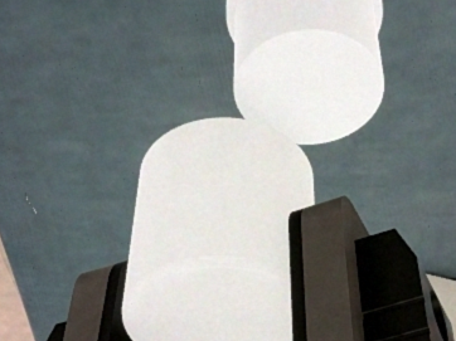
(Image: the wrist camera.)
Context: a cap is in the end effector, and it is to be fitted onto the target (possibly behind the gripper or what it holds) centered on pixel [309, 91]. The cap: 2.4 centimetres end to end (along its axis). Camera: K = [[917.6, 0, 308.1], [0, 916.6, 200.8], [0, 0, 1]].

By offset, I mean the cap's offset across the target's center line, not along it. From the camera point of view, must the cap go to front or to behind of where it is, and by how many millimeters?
To front, 10 mm
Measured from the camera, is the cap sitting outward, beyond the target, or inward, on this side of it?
Outward
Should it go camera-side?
Yes.
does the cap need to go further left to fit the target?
no
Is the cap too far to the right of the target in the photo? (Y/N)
N
